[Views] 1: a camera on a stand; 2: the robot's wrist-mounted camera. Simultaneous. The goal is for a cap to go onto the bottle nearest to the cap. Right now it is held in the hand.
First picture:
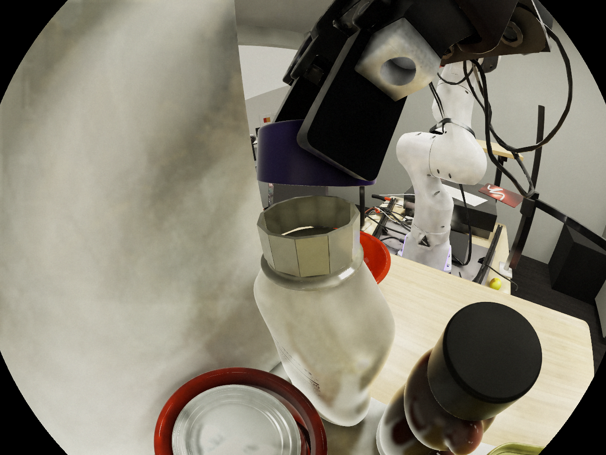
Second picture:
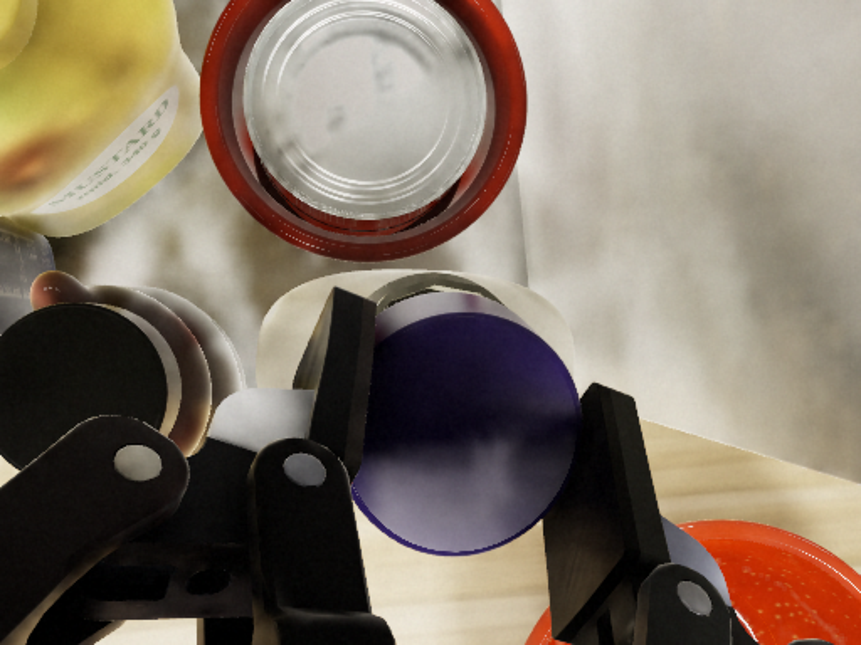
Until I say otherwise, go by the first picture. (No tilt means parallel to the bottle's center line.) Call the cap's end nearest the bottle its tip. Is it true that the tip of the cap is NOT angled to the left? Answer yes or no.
no
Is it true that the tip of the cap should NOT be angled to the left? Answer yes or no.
yes
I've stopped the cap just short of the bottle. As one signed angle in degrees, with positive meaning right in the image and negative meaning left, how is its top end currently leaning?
7°
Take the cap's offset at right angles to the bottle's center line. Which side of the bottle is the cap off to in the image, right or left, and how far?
Right, 4 mm
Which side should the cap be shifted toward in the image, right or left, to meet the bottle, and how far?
Left, 4 mm
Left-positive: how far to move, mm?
4 mm
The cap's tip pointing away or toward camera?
toward
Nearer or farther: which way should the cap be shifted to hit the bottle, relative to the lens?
Nearer
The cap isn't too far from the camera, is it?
Yes, it is.
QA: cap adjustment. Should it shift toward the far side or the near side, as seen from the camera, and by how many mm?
Near side, 3 mm
